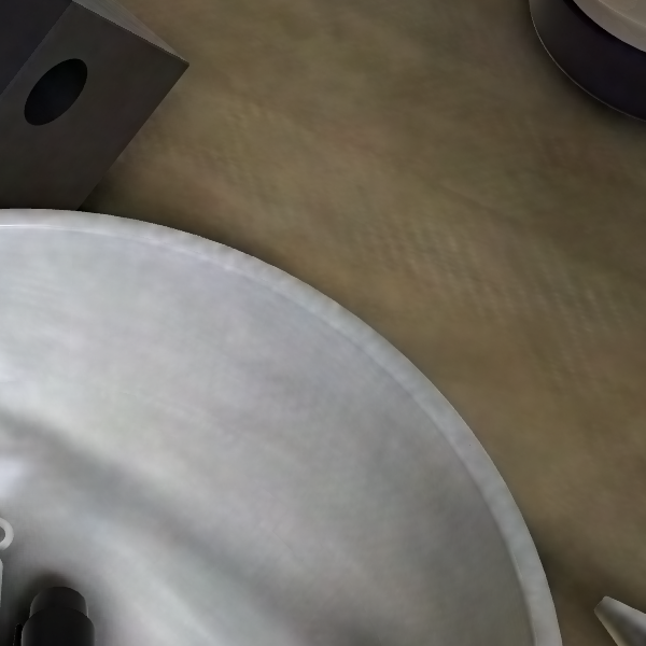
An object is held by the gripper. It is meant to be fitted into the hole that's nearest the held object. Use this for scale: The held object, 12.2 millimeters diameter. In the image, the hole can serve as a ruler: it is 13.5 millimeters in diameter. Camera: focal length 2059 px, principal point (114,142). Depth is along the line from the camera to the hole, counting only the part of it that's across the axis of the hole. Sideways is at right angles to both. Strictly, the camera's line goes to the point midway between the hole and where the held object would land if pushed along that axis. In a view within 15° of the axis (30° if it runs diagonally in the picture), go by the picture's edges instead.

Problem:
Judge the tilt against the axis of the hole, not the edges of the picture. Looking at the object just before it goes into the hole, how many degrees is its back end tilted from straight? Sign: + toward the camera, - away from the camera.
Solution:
-10.9°
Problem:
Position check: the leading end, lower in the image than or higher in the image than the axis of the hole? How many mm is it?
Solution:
lower, 1.5 mm
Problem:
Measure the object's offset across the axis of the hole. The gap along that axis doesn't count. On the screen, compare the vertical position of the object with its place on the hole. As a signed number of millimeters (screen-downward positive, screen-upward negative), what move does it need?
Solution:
-1.5 mm
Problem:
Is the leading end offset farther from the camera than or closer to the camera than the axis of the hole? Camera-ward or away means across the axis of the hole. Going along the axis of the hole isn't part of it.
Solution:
farther
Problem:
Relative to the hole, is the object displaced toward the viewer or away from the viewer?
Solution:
Away from the viewer
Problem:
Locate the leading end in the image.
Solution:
(599,602)
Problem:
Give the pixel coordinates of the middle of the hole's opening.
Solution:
(56,92)
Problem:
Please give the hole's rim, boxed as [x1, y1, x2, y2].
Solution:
[24, 58, 87, 125]
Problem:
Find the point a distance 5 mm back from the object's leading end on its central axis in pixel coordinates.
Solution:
(628,627)
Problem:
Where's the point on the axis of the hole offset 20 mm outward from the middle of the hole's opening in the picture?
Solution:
(136,165)
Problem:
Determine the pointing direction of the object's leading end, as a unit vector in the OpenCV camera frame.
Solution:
[-0.74, -0.61, 0.29]
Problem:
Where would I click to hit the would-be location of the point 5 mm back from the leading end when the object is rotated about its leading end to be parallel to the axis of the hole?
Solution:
(627,628)
